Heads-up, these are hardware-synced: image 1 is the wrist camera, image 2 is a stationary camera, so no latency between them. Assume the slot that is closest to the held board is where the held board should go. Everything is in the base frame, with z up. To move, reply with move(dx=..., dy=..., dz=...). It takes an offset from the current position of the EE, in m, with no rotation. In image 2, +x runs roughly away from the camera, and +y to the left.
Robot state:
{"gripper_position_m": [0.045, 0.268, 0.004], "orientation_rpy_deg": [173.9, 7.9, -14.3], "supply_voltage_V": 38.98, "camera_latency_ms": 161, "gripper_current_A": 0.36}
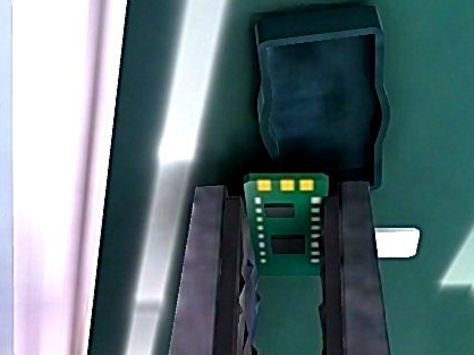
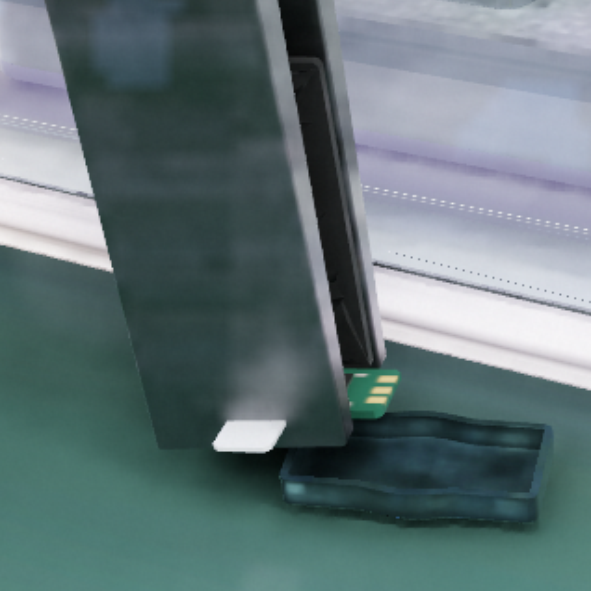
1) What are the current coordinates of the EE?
[0.045, 0.268, 0.004]
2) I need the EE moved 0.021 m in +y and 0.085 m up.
move(dx=0.000, dy=0.021, dz=0.085)
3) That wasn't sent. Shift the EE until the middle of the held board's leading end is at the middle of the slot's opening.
move(dx=-0.011, dy=-0.016, dz=-0.002)
